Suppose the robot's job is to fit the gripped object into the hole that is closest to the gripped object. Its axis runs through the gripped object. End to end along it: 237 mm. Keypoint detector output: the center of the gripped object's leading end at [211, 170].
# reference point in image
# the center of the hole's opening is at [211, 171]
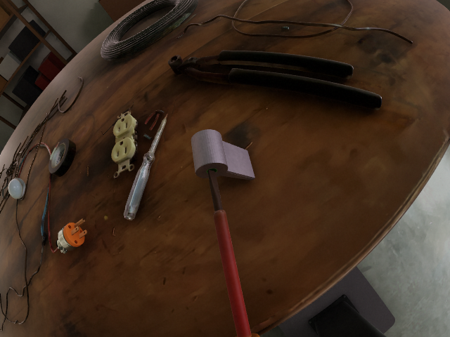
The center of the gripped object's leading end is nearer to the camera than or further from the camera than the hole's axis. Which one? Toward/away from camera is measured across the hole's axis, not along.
Nearer

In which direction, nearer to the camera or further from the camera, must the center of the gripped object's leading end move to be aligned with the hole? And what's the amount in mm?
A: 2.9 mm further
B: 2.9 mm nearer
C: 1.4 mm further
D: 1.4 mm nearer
A

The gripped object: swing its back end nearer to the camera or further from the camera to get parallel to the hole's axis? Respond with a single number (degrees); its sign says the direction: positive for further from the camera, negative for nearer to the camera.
0

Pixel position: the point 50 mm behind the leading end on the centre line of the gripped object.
[224, 239]

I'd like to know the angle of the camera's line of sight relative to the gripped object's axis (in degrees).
63°

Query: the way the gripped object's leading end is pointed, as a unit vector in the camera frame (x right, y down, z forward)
[-0.19, -0.87, 0.45]

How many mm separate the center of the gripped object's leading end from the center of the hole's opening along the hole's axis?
1.2 mm

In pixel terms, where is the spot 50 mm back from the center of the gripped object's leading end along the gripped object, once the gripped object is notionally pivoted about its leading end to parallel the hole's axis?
[223, 239]

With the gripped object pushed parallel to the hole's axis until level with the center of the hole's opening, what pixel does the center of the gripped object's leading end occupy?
[211, 169]

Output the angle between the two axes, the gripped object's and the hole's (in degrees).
0°
